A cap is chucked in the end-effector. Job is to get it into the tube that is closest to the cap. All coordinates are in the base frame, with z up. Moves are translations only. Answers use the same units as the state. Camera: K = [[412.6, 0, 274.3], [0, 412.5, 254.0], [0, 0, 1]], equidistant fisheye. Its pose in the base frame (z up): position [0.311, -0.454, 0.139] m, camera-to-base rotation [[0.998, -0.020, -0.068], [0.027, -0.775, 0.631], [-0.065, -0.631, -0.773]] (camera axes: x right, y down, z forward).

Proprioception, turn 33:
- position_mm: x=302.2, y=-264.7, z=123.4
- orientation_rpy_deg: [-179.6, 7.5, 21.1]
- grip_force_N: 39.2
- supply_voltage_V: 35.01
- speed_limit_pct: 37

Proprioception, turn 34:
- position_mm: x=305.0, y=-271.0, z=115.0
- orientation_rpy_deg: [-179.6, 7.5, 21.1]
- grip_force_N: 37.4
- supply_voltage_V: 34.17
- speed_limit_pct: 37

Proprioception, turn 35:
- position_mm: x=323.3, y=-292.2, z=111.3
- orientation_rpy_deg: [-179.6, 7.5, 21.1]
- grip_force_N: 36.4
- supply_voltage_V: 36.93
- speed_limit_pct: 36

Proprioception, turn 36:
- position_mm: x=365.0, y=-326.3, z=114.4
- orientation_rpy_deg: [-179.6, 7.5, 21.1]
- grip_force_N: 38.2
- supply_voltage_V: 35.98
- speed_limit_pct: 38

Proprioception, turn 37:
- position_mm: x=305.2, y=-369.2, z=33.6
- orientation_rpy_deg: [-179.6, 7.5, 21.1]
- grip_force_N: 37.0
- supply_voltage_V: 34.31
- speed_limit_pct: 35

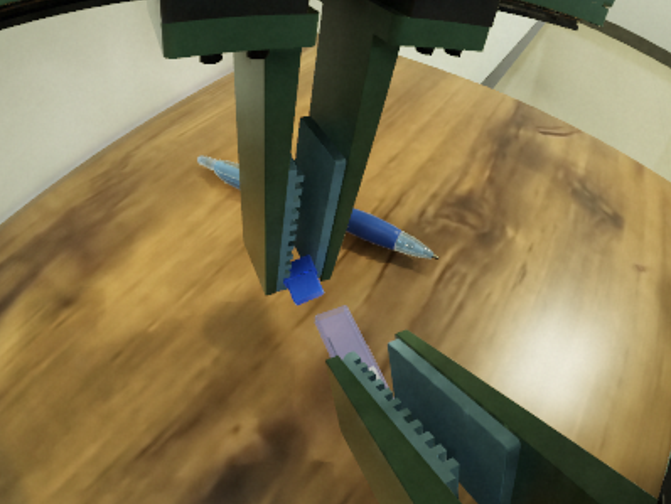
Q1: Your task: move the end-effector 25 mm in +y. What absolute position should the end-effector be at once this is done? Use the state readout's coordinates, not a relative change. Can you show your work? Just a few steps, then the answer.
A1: Now at x=305.2, y=-369.2, z=33.6
Move by x=0.0, y=25.0, z=0.0
x: 305.2 + 0.0 = 305.2
y: -369.2 + 25.0 = -344.2
z: 33.6 + 0.0 = 33.6
So: x=305.2, y=-344.2, z=33.6

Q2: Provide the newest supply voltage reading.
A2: 34.31 V

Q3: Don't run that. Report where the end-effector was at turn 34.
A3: x=305.0, y=-271.0, z=115.0

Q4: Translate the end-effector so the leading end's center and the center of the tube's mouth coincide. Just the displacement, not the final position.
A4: x=6.5, y=-1.1, z=-7.3
